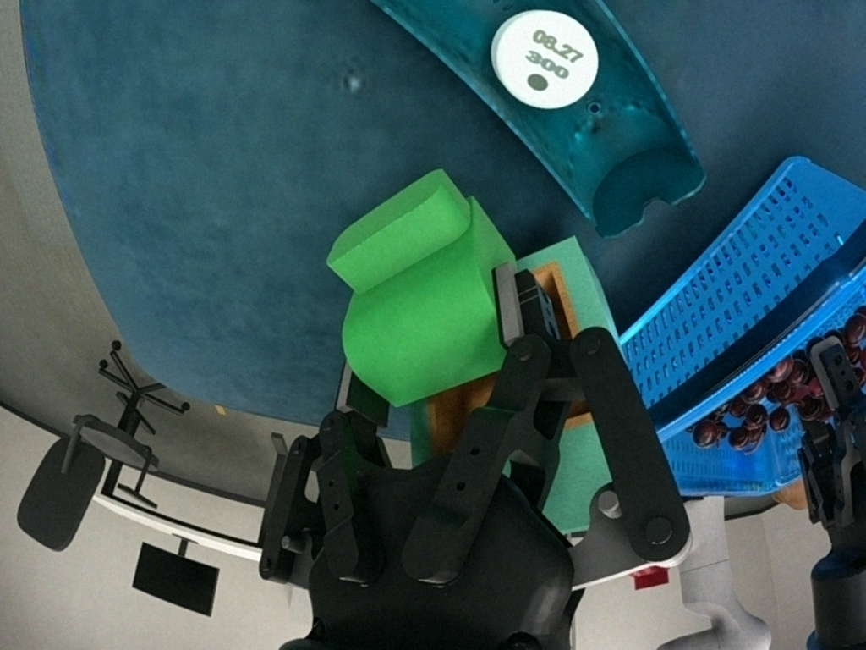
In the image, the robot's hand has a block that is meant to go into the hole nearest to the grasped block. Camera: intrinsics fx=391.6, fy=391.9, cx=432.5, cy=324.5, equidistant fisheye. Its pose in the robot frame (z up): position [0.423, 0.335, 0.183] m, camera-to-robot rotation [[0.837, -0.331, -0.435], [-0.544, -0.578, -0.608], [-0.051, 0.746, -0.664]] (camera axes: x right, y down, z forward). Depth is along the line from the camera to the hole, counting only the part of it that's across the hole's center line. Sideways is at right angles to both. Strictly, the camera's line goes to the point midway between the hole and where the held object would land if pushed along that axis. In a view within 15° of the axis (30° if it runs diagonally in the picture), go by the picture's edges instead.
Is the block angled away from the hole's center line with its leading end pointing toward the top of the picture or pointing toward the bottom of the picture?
down

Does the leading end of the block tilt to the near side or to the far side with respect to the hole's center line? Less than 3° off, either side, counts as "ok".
near side

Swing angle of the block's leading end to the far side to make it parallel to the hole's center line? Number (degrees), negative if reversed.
14.2

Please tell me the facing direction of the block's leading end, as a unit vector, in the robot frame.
[0.05, -1.00, 0.05]

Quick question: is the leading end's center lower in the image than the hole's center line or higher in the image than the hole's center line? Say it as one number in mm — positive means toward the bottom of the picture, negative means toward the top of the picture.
-0.2

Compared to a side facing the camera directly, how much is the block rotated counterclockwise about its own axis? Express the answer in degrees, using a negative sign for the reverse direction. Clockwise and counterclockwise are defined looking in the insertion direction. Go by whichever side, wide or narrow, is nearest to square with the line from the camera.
-29.4

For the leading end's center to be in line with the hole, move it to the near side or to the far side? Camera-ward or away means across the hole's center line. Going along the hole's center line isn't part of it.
near side

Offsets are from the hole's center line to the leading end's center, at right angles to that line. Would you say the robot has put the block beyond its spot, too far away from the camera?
Yes

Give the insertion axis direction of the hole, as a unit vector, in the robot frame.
[0.00, -0.98, -0.21]

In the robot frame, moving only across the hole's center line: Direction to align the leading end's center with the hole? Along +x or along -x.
+x

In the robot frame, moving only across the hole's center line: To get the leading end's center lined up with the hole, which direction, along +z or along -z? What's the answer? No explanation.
+z

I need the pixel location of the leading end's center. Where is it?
[458, 327]

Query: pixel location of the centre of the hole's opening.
[497, 360]

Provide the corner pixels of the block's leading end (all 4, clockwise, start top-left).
[410, 307], [514, 254], [531, 357], [395, 407]

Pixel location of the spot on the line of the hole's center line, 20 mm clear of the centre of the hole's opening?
[476, 343]

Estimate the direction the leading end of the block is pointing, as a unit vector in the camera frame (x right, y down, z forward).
[0.58, 0.60, 0.55]

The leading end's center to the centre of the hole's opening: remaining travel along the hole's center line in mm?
12.2 mm

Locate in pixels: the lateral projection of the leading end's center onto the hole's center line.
[485, 350]

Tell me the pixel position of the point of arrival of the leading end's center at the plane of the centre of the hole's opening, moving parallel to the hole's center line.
[471, 338]

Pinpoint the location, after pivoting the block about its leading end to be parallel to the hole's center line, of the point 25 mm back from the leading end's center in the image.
[427, 301]

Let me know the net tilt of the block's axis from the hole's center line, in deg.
15.6°
